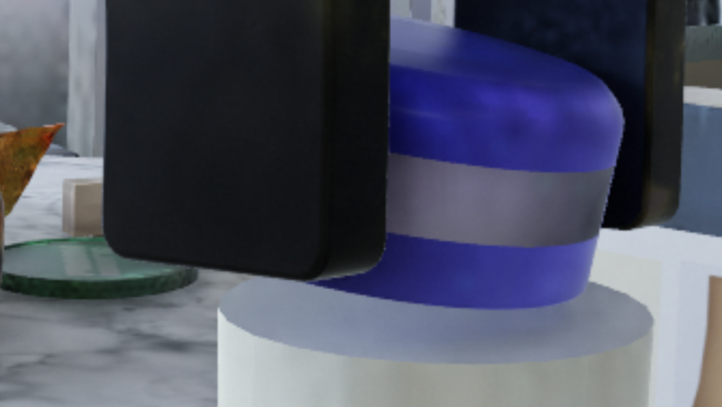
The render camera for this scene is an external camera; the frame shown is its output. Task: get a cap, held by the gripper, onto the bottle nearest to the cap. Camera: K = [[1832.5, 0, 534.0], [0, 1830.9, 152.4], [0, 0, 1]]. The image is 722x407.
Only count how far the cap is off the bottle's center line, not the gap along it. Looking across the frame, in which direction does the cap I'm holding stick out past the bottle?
To the left.

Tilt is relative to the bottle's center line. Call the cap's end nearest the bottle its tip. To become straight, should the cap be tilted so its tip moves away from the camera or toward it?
It should be tilted so its tip moves toward the camera.

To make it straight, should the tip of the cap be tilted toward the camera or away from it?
The tip should be tilted 2° toward the camera.

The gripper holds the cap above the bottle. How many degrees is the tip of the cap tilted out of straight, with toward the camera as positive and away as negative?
-2°

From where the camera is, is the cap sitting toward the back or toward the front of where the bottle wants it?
back

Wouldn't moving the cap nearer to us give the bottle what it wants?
Yes

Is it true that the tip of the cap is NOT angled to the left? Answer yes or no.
no
